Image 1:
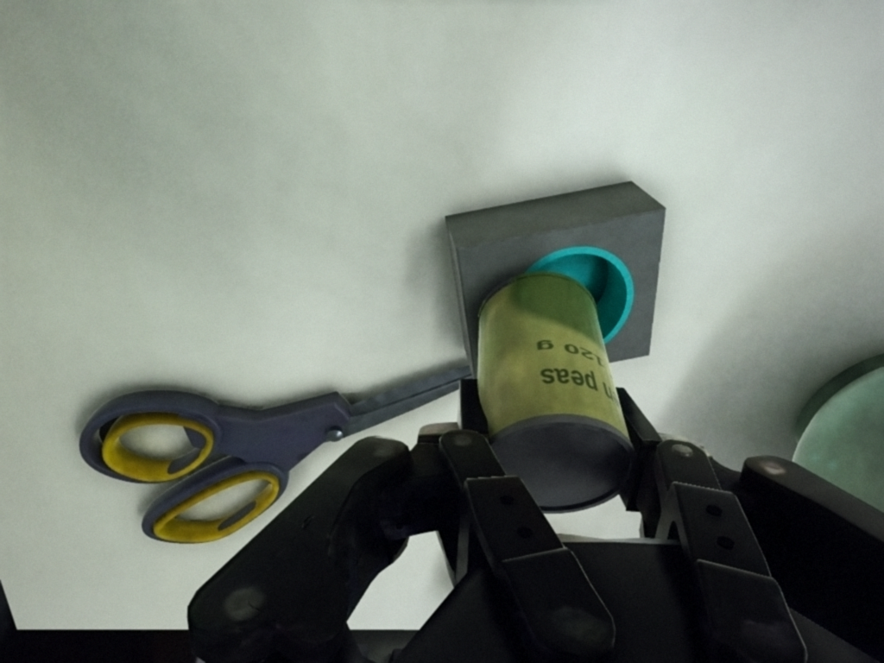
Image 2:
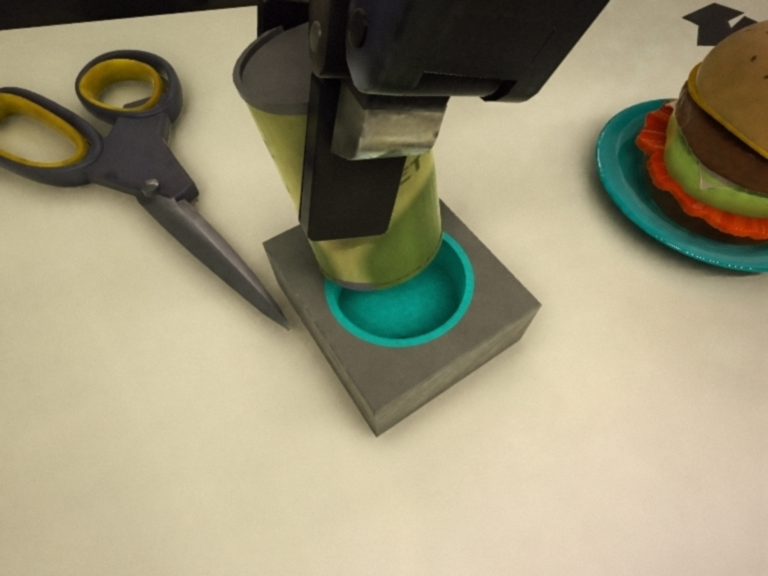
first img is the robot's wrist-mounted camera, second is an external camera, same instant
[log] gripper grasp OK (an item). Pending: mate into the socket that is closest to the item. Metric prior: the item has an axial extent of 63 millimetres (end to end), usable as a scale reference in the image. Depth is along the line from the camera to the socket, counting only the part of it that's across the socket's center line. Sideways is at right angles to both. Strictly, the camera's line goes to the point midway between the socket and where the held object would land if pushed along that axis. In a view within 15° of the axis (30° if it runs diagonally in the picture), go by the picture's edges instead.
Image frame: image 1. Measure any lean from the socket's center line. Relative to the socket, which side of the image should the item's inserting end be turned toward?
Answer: Left
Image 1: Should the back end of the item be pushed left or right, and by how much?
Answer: Right, 12°
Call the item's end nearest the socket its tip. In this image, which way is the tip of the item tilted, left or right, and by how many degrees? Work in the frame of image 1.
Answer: Right, 12 degrees
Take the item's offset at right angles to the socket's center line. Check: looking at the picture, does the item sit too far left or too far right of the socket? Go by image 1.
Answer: Too far left
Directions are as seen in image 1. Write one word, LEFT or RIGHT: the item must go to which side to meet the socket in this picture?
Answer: RIGHT
